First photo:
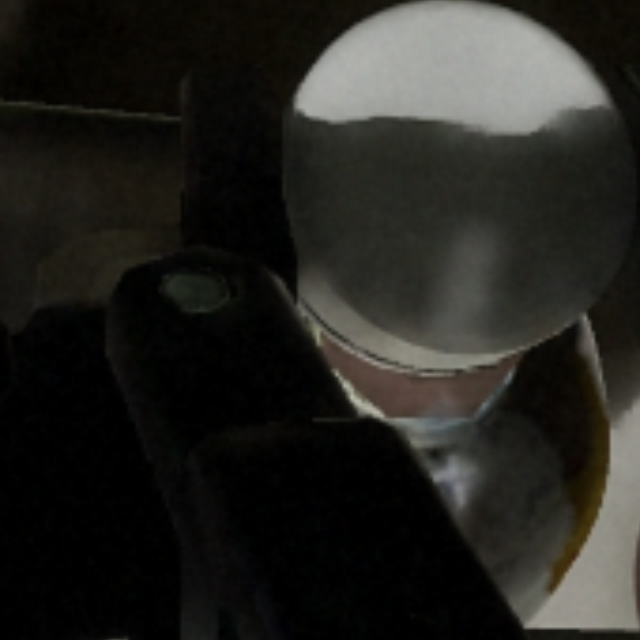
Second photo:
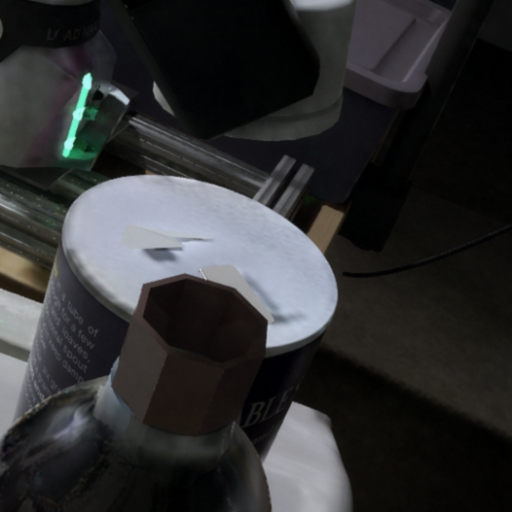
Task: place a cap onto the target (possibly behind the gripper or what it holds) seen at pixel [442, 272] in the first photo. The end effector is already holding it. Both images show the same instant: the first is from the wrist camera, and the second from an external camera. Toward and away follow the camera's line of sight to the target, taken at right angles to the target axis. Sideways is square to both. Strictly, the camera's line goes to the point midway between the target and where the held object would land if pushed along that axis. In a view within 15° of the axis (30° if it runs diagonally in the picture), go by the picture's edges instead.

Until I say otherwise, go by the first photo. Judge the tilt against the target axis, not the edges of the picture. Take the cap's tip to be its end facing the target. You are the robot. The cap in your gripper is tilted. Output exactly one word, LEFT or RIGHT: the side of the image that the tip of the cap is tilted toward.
LEFT
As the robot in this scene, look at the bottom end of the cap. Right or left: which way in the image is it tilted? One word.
left
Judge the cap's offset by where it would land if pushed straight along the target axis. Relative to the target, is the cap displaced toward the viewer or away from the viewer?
Toward the viewer
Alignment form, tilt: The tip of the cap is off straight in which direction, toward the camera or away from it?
The tip is off straight by 10° away from the camera.
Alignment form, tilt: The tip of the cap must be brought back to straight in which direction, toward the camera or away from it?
The tip must be brought back 10° toward the camera.
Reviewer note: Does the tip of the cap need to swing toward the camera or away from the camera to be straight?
The tip needs to swing 10° toward the camera.
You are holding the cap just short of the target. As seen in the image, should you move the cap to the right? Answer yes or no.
Yes
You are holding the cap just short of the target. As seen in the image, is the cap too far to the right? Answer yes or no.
No
